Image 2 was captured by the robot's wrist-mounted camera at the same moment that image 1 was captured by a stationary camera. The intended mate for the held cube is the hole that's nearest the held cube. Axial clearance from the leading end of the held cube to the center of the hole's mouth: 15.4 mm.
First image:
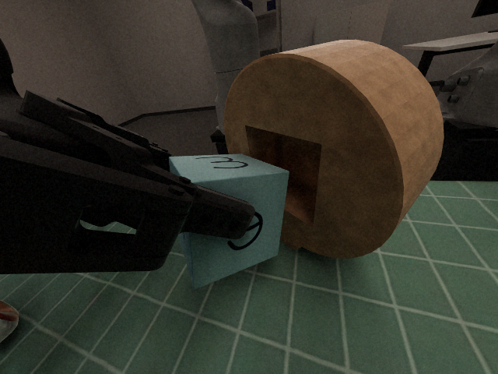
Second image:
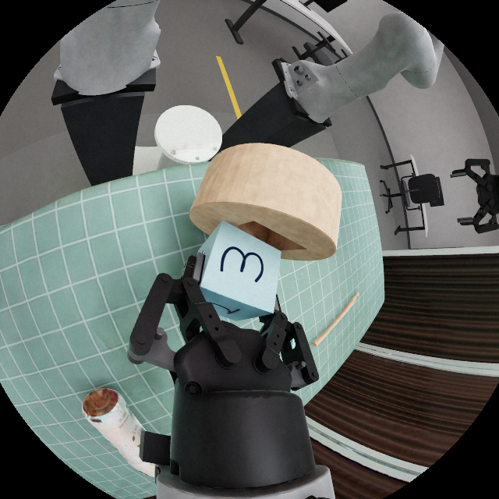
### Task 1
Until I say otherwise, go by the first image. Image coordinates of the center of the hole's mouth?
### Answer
(278,175)
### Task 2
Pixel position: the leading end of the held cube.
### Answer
(258,199)
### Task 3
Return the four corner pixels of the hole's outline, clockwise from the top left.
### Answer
(244,125), (321,144), (312,227), (256,191)
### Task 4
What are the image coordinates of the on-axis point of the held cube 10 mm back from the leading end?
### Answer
(248,201)
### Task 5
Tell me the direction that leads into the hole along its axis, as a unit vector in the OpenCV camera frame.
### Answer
[0.77, -0.48, 0.42]
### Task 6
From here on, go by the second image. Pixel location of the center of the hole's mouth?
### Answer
(260,239)
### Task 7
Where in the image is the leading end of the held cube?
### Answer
(236,250)
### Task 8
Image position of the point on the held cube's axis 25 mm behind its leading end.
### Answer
(231,270)
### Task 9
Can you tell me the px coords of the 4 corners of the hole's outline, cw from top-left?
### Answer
(217,231), (253,220), (307,249), (264,251)
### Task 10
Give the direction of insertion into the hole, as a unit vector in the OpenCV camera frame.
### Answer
[0.26, -0.94, 0.21]
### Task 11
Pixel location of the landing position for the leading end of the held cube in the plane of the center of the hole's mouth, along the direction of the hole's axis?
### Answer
(240,237)
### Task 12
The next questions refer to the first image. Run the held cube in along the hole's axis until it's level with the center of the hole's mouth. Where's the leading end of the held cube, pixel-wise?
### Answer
(270,190)
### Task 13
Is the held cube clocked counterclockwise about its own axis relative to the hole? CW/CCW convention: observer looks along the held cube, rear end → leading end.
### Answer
Yes
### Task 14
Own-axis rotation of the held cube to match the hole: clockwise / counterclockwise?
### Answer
Clockwise
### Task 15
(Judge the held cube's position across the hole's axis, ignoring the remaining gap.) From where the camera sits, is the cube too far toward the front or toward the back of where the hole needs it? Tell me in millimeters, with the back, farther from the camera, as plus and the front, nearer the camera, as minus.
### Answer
+24.2 mm
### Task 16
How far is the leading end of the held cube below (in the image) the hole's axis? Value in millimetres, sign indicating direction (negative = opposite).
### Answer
7.3
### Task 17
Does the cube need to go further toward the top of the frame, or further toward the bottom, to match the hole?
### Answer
Further toward the top
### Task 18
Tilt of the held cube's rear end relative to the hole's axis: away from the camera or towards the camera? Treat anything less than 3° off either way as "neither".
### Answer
Towards
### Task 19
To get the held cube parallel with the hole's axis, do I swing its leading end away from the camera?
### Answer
No
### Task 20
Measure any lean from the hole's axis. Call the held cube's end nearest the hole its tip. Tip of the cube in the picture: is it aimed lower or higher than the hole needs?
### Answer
lower
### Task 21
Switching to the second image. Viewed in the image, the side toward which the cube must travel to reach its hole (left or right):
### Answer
Right
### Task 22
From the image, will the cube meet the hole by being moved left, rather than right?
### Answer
No
